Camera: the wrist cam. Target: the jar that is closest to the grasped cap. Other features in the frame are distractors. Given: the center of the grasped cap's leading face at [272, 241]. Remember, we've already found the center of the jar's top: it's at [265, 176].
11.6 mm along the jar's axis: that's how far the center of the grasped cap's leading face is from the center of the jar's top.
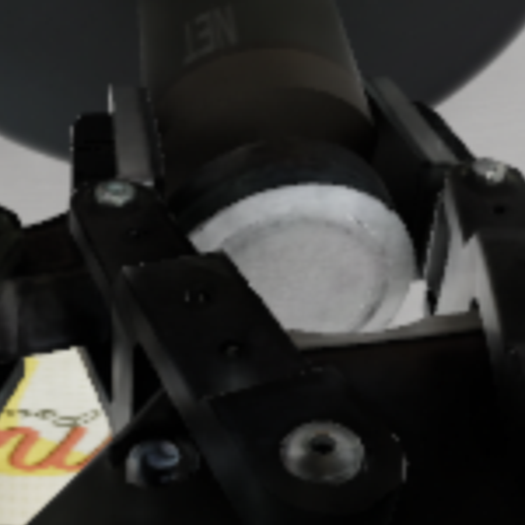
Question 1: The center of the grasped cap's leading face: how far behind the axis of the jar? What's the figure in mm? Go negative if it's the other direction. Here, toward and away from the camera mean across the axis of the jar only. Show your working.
Leading end at [272, 241], jar at [265, 176]
Gap along the axis ≈ 11.6 mm
Pushed straight on, it lands at [263, 190]
Its miss has a component of 13.2 px away from the viewer
Scale that way ≈ 3.89 px/mm
Offset = 13.2 / 3.89 = 3.4 mm
Answer: +3.4
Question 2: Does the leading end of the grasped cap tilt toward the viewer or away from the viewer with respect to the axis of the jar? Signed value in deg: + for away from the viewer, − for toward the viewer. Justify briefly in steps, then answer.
If it were straight, the grasped cap would be seen about 52° from end-on
It's seen about 42° from end-on
Its rear end leans 52 - 42 = 10° toward the viewer, so its leading end points away from the viewer
Answer: +10
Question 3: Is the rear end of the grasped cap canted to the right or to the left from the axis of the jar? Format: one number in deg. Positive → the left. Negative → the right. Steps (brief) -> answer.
Leading end at [272, 241]
10 mm back along its center line: [285, 282]
If it were straight, that would be at [280, 290]
The difference has a component of 5.9 px to the right
At about 6.47 px/mm, that's 5.9 / 6.47 = 0.9 mm
Its rear end leans asin(0.9 / 10) = 5° that way, so its leading end points to the left
Answer: -5
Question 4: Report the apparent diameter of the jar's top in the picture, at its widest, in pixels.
238
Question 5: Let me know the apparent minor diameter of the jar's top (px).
160
